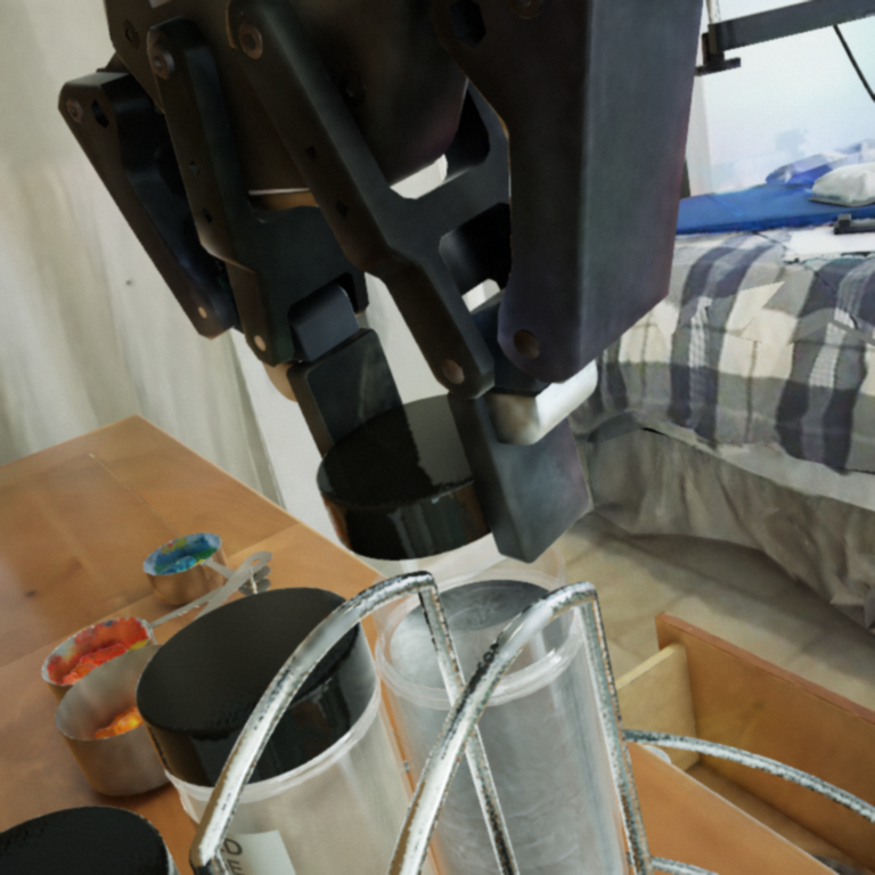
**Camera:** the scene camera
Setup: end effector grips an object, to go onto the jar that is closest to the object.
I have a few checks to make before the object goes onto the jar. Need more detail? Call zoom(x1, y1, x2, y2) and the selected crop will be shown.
zoom(290, 390, 710, 810)
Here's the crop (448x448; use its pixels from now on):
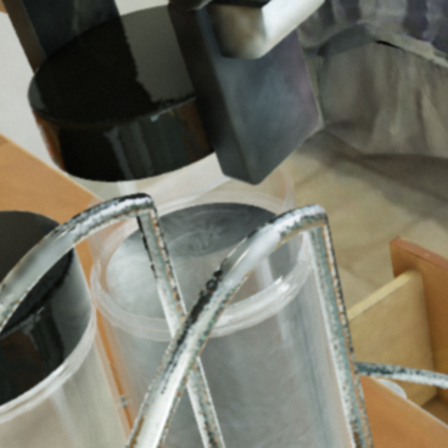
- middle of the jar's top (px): (186, 199)
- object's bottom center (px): (154, 112)
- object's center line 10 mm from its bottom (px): (139, 69)
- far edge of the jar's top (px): (173, 150)
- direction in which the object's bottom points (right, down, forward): [0.28, 0.85, 0.45]
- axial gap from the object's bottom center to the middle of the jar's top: 13 mm
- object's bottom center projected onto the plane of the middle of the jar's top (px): (168, 167)
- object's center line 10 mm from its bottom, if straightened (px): (142, 66)
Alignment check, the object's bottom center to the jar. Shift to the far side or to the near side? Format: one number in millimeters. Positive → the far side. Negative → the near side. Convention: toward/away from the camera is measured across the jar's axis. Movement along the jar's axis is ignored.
-14
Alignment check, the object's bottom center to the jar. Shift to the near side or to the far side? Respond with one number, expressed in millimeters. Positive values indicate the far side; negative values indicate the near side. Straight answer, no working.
-14
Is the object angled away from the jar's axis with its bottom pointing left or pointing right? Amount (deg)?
4° right
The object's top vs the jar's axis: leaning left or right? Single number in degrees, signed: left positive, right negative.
+4
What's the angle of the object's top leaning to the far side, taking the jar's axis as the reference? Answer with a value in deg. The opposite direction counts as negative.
-5
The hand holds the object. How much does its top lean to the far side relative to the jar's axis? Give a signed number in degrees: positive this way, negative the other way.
-5
